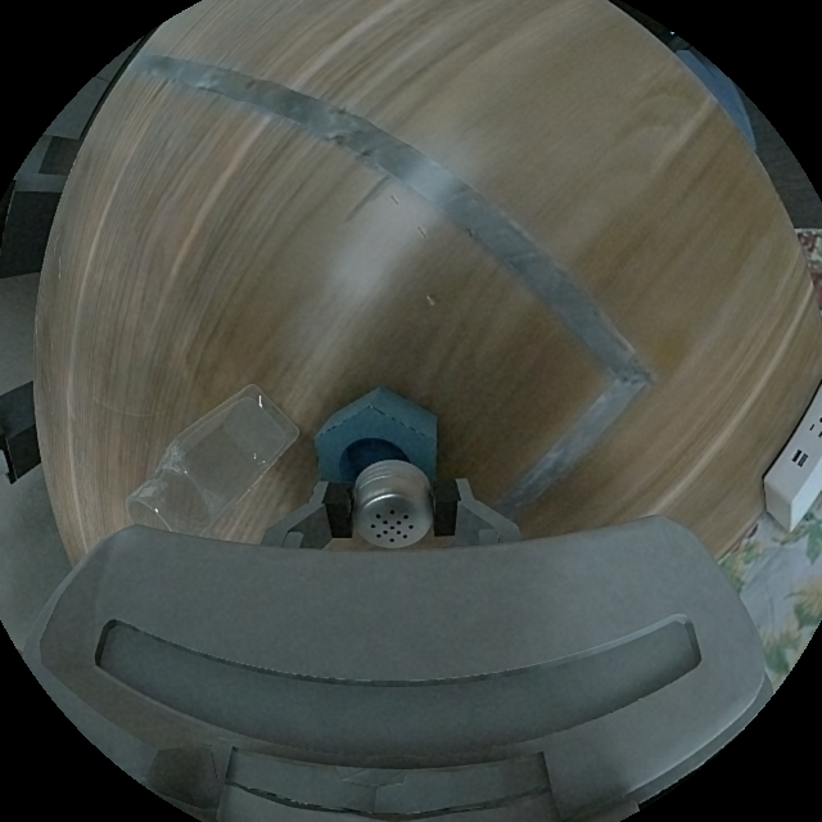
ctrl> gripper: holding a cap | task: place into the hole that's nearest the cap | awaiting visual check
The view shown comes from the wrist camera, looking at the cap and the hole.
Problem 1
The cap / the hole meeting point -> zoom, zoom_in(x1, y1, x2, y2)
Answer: zoom_in(290, 360, 510, 580)
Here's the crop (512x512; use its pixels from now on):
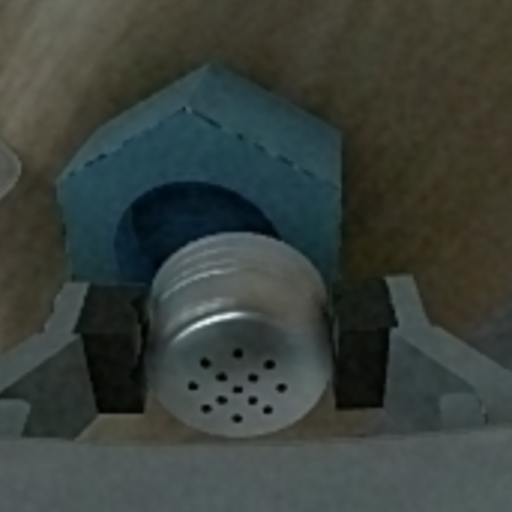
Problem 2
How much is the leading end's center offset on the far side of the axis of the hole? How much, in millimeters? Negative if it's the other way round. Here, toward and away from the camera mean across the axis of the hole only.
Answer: 2
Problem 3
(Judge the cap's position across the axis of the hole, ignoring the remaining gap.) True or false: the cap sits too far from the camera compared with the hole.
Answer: True
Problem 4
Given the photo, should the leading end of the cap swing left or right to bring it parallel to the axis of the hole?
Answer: right
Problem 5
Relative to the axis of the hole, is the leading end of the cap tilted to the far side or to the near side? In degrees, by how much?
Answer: far side, 2°
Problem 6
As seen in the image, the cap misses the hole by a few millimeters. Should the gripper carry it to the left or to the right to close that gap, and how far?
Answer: To the left, 10 mm
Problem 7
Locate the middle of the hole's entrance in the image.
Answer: (197, 258)
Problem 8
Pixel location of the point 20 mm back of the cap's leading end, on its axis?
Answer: (237, 379)
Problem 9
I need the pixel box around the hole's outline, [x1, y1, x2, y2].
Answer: [114, 180, 284, 326]
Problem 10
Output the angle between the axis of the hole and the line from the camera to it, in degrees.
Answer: 34°
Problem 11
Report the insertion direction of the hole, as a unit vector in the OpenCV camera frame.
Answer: [0.08, -0.37, 0.93]
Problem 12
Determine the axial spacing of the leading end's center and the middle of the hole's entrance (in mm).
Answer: 10 mm
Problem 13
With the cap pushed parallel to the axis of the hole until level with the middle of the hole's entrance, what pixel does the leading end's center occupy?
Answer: (245, 278)
